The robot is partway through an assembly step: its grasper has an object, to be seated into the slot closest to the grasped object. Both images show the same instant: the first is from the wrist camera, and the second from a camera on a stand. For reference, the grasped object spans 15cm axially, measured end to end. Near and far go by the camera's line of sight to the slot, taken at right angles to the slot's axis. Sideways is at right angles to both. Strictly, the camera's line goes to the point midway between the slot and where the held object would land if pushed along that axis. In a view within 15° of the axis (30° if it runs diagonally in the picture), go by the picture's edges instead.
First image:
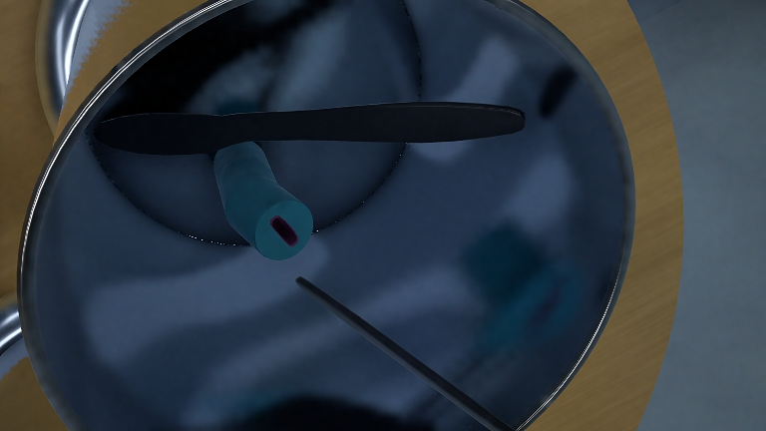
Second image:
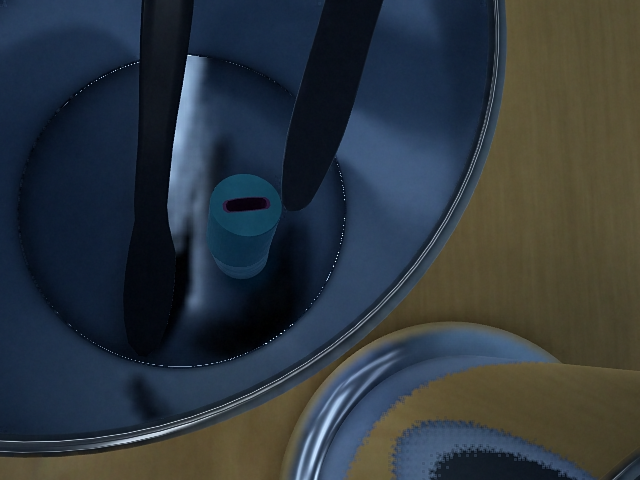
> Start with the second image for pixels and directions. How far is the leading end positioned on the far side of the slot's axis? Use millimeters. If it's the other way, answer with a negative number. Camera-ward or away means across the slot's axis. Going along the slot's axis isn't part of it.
-2.1
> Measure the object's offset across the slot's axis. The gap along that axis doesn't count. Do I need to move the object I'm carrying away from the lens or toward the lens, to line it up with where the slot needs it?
I need to move it away from the lens.
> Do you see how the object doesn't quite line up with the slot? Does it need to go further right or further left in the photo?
It needs to go further left.
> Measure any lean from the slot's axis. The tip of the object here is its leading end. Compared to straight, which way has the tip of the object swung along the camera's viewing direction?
Toward the camera
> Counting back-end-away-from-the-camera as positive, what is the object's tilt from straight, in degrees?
2.8 degrees
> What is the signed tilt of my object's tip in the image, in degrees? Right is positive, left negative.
3.1°
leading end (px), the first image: [301, 281]
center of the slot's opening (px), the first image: [284, 230]
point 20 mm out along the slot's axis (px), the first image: [316, 257]
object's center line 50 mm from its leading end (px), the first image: [399, 353]
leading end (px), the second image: [294, 206]
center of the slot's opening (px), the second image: [246, 204]
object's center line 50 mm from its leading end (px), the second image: [332, 69]
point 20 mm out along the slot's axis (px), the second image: [255, 166]
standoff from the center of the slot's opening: 10.3 mm
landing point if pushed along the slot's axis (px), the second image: [288, 224]
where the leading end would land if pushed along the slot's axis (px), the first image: [285, 267]
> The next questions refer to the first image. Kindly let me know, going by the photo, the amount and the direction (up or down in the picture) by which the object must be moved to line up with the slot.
Up, 8.5 mm
